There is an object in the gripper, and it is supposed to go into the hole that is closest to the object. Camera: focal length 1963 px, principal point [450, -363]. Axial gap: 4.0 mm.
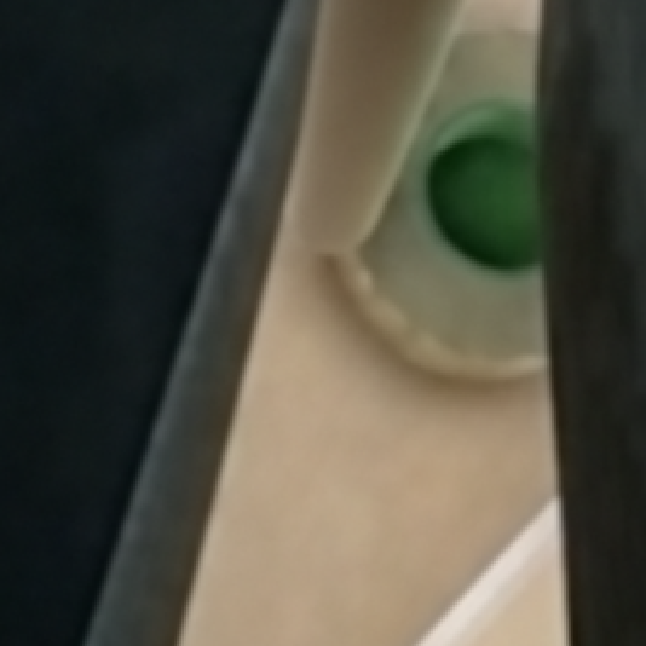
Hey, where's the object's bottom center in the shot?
[330, 211]
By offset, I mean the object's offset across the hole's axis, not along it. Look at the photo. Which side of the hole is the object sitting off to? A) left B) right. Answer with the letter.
A
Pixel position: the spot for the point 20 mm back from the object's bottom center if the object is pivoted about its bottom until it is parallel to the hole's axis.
[350, 155]
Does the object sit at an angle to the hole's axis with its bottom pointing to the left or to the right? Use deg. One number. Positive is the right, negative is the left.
0
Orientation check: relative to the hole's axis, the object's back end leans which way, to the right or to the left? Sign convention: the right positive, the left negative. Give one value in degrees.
0
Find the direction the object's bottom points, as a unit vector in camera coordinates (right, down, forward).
[-0.11, 0.47, 0.88]
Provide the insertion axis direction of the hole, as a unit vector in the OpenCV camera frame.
[-0.12, 0.44, 0.89]
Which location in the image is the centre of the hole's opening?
[505, 187]
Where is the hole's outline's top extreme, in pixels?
[504, 106]
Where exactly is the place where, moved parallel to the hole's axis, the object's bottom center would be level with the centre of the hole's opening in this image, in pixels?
[326, 221]
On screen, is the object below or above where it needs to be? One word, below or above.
below
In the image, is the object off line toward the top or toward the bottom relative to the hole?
Toward the bottom
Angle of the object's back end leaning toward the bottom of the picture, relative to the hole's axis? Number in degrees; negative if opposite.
-2
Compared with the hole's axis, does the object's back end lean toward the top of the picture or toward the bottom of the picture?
Up
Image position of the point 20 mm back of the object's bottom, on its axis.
[348, 145]
